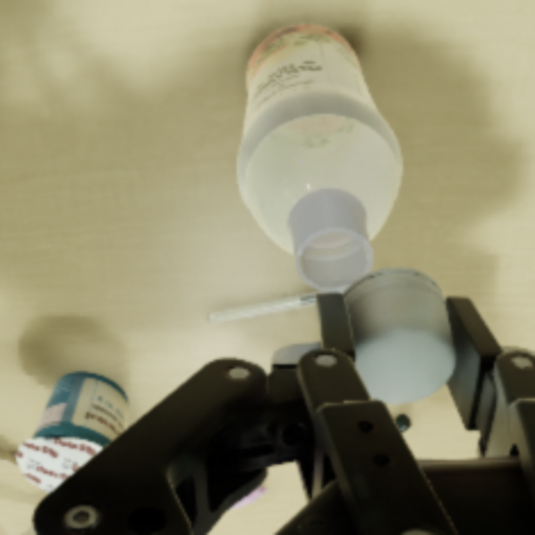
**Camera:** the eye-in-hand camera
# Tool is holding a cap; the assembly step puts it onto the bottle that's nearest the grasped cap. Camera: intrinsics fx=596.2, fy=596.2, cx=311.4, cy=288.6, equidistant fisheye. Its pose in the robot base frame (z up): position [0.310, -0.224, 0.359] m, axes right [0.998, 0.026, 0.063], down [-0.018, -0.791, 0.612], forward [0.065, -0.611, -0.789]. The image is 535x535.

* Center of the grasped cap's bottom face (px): (390, 309)
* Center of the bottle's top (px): (334, 261)
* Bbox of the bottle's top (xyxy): [295, 227, 373, 291]
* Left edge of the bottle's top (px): (296, 269)
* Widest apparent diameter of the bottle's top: 78 px
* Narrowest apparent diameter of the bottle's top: 64 px
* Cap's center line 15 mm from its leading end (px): (396, 345)
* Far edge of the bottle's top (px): (342, 291)
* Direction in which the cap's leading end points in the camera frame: [-0.02, -0.62, 0.78]
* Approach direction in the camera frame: [-0.06, -0.61, 0.79]
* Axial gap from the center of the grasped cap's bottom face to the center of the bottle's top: 22.9 mm
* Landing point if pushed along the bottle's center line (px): (378, 263)
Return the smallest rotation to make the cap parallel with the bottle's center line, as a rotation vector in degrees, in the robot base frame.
[-1, 3, 0]
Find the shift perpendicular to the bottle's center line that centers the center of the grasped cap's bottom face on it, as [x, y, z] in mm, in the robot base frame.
[-14.1, 1.1, 0.0]
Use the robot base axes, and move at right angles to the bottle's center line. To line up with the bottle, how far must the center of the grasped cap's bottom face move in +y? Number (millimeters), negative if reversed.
1.1
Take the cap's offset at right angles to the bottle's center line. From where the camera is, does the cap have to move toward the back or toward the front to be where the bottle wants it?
front
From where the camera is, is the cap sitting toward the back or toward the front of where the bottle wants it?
back
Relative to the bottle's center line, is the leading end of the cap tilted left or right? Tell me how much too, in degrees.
2.7° right
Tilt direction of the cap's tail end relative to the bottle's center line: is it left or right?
Left
